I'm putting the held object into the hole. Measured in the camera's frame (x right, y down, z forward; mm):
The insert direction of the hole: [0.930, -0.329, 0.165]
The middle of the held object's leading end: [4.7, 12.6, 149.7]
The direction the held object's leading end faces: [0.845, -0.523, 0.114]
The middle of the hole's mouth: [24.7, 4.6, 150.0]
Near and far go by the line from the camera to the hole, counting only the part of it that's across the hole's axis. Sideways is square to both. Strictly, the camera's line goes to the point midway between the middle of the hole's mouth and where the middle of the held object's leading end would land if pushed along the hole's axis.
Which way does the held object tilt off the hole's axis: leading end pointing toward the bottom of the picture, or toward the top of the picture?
Up

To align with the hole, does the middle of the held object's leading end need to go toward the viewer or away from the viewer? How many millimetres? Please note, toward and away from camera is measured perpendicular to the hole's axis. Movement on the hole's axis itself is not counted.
3.3 mm toward

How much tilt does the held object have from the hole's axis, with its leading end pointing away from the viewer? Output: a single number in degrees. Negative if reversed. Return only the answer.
-4
